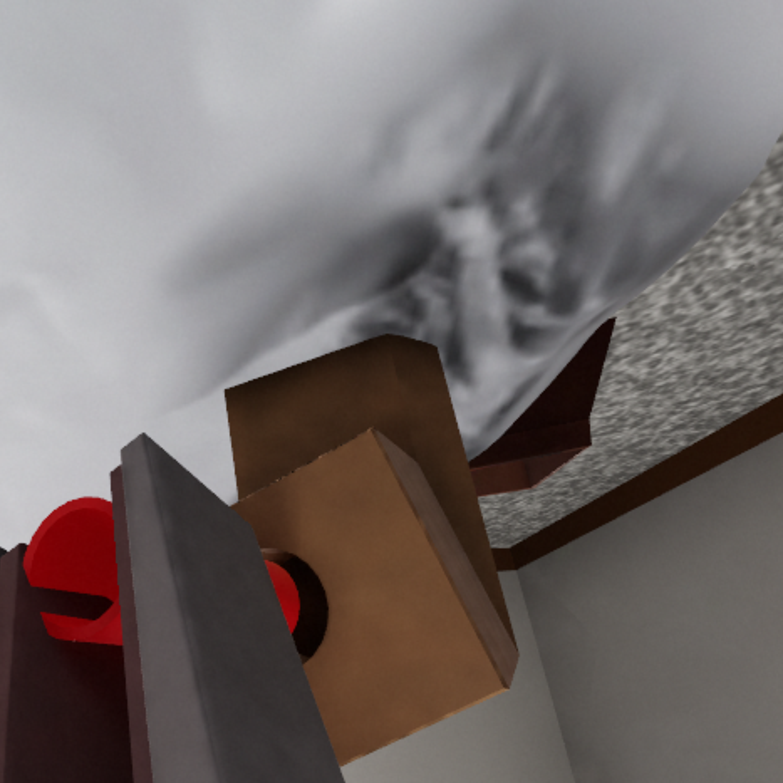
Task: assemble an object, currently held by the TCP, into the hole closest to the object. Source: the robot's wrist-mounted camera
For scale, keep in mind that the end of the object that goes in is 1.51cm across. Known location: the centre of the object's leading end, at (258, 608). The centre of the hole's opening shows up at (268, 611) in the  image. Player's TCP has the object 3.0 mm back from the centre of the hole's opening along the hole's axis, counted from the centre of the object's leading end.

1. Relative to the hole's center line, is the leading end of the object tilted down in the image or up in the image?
Down

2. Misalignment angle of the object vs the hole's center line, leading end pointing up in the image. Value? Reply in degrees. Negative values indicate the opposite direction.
-9

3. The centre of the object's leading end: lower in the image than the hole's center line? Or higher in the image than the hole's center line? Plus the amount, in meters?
Higher, 0.001 m

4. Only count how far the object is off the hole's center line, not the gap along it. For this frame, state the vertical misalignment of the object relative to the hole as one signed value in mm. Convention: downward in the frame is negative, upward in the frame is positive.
+1 mm

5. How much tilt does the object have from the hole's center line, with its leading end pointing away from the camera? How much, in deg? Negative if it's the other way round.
-5

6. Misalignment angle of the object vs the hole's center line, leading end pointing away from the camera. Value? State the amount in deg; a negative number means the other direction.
-5

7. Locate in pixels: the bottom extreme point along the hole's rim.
(276, 675)

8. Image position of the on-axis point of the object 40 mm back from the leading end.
(101, 571)

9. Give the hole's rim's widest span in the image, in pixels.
128 px

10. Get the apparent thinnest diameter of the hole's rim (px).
117 px

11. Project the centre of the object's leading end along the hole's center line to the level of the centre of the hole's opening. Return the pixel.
(264, 607)

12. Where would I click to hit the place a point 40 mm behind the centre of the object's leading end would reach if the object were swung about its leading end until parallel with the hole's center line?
(128, 626)
